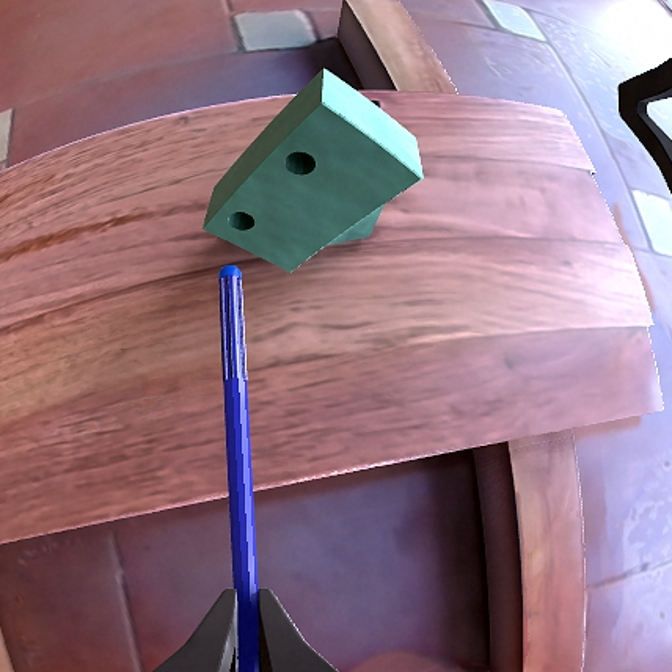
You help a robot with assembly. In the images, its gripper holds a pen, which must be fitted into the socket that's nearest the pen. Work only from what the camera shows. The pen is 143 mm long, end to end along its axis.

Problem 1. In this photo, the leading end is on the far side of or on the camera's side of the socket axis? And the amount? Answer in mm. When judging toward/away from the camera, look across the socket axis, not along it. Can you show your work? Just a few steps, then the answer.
Leading end at [229, 269], socket at [241, 221]
Gap along the axis ≈ 29.8 mm
Pushed straight in, it lands at [242, 206]
Its miss has a component of 15.1 px towards the camera
Scale that way ≈ 2.01 px/mm
Offset = 15.1 / 2.01 = 7.5 mm
Answer: camera's side, 7.5 mm

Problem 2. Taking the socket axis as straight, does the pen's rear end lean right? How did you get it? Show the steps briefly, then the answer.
Leading end at [229, 269]
50 mm back along its center line: [237, 427]
If it were straight, that would be at [201, 420]
The difference has a component of 37.1 px right
At about 3.82 px/mm, that's 37.1 / 3.82 = 9.7 mm
Its rear end leans asin(9.7 / 50) = 11° that way, so its leading end points left
Answer: yes

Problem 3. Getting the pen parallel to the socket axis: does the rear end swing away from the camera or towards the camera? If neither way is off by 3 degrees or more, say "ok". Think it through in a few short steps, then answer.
If it were straight, the pen would be seen about 50° from end-on
It's seen about 56° from end-on
Its rear end leans 56 - 50 = 6° away from the camera, so its leading end points towards the camera
Answer: towards
